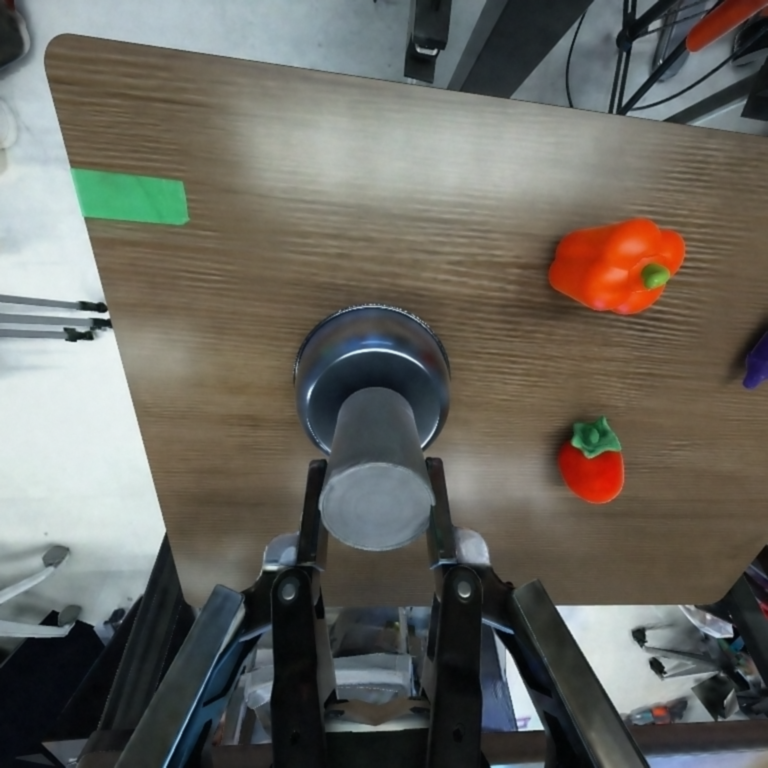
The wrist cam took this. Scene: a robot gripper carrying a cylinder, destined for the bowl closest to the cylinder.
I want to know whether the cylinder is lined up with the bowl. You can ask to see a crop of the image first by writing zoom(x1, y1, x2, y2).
zoom(210, 270, 490, 550)
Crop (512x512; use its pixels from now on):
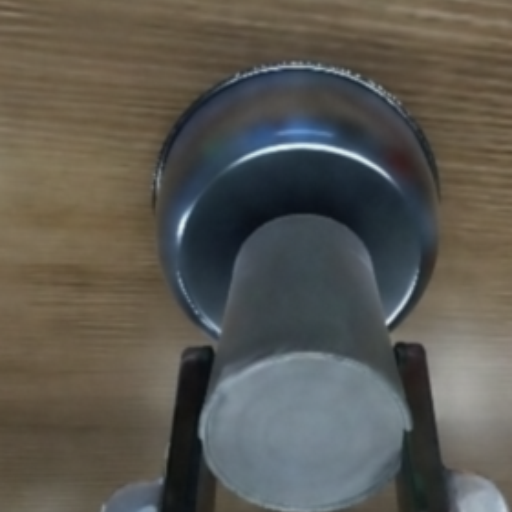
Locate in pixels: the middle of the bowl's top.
(301, 263)
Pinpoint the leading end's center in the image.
(303, 276)
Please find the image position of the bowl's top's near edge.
(293, 141)
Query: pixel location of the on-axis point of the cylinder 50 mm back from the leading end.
(305, 391)
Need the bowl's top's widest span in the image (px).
252 px
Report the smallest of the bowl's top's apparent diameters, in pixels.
222 px
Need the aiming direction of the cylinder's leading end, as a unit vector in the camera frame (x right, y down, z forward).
[-0.03, -0.39, 0.92]
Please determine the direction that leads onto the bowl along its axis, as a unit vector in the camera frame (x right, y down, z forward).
[-0.06, -0.39, 0.92]
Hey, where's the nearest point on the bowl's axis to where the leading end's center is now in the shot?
(302, 286)
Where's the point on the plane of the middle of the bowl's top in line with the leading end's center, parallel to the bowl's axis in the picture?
(302, 253)
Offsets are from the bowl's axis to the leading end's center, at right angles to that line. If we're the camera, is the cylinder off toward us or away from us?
toward us
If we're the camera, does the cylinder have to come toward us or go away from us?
away from us
